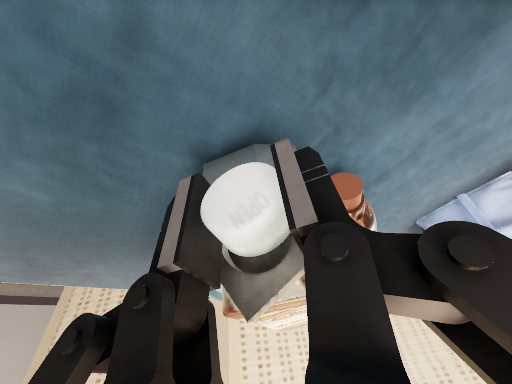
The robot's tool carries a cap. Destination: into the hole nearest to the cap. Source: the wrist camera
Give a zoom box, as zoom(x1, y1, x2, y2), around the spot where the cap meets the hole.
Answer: zoom(180, 160, 340, 320)
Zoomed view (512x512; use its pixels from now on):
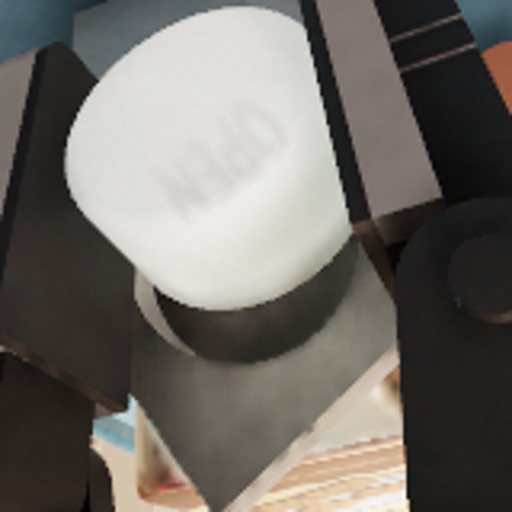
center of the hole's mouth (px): (238, 238)
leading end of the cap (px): (246, 189)
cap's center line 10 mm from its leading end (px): (211, 139)
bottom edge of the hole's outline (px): (238, 364)
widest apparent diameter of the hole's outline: 241 px
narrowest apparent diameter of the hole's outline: 226 px
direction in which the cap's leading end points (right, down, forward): [0.40, 0.64, 0.66]
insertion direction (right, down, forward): [0.22, 0.42, 0.88]
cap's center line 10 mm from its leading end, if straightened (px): (226, 160)
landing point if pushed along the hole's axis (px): (264, 215)
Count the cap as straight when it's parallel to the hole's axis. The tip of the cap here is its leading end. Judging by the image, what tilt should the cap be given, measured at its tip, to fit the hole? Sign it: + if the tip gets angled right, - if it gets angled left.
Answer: -11°
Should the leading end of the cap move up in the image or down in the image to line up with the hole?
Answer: down
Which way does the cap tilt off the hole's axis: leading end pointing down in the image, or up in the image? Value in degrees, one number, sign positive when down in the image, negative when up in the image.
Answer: +17
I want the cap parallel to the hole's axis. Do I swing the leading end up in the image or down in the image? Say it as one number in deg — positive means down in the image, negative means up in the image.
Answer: -17
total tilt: 20°
